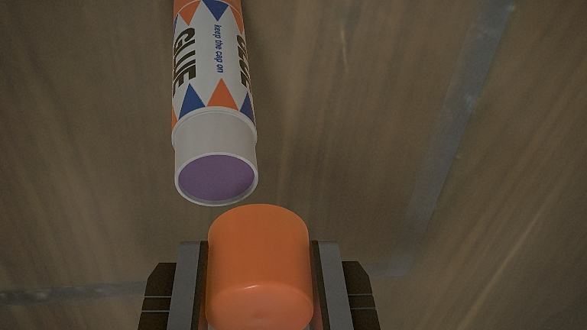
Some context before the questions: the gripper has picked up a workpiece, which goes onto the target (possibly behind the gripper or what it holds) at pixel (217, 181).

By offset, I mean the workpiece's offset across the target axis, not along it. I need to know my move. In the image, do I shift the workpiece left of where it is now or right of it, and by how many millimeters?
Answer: Left of it, 10 mm
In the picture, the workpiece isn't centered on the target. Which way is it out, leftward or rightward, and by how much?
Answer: Rightward, 10 mm
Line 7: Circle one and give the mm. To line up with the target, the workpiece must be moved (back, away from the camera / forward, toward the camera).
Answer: Back, away from the camera, 2 mm
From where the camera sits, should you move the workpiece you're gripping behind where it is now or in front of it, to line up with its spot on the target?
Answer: Behind
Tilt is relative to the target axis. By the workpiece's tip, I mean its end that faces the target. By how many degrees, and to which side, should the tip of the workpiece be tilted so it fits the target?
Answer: 4° to the left
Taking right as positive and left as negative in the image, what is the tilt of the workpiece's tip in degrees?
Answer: 4°
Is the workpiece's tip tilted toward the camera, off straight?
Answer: No.
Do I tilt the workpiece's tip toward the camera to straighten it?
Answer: Yes.
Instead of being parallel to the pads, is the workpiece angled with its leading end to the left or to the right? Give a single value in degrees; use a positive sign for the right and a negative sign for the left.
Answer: 0
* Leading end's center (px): (258, 237)
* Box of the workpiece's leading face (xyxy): [207, 203, 307, 267]
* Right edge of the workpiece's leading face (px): (308, 235)
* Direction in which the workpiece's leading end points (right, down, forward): [-0.06, -0.69, 0.72]
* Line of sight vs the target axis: 50°
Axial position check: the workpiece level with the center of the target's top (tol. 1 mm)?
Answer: No
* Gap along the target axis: 23 mm
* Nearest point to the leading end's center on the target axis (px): (220, 245)
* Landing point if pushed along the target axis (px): (251, 173)
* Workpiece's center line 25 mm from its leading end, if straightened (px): (267, 321)
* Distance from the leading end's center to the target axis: 11 mm
